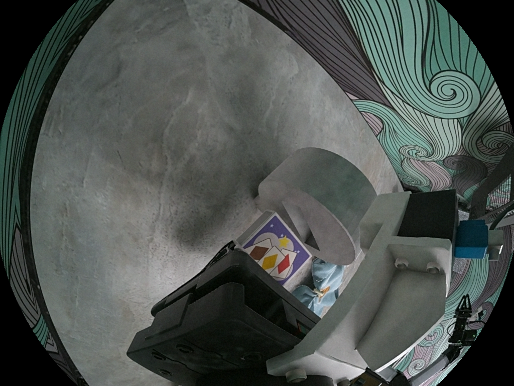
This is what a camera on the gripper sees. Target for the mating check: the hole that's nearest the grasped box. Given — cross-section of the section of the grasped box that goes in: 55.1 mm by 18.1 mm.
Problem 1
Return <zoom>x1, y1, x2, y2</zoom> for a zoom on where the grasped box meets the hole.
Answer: <zoom>240, 180, 350, 290</zoom>
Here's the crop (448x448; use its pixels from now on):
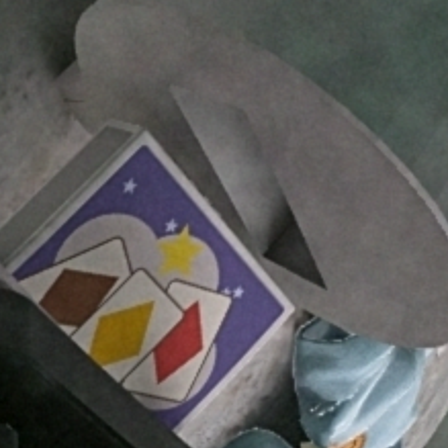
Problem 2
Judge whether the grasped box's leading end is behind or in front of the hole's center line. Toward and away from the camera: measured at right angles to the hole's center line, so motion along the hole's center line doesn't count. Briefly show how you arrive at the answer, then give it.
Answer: Leading end at (208, 215), hole at (255, 196)
Gap along the axis ≈ 4.9 mm
Pushed straight in, it lands at (222, 198)
Its miss has a component of 22.4 px away from the viewer
Scale that way ≈ 1.6 px/mm
Offset = 22.4 / 1.6 = 14.0 mm
So: Behind
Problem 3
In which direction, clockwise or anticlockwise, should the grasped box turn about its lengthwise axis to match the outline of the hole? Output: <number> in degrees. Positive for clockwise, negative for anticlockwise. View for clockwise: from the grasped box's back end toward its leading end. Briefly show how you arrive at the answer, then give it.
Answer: Across its leading end, its midline runs from (128, 120) to (275, 295)
Matched to the hole, that would run from (152, 130) to (251, 280)
So it's rolled about 19° anticlockwise
So: +19
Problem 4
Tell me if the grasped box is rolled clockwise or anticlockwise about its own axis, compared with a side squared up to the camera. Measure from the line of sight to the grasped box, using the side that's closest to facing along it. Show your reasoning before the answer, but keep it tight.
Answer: Across its leading end, its midline runs from (128, 120) to (275, 295)
Square to the camera, that would run from (113, 126) to (303, 303)
So it's rolled about 29° clockwise
So: Clockwise
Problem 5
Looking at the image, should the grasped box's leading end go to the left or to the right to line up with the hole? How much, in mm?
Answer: 4.8 mm right
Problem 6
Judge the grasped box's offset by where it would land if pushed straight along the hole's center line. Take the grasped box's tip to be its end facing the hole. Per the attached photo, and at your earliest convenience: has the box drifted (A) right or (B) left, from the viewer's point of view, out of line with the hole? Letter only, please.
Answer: B
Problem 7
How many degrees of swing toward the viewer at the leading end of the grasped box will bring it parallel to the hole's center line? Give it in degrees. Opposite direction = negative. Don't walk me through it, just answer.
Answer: -4
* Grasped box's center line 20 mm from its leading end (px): (141, 284)
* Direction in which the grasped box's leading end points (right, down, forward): [0.71, -0.67, 0.23]
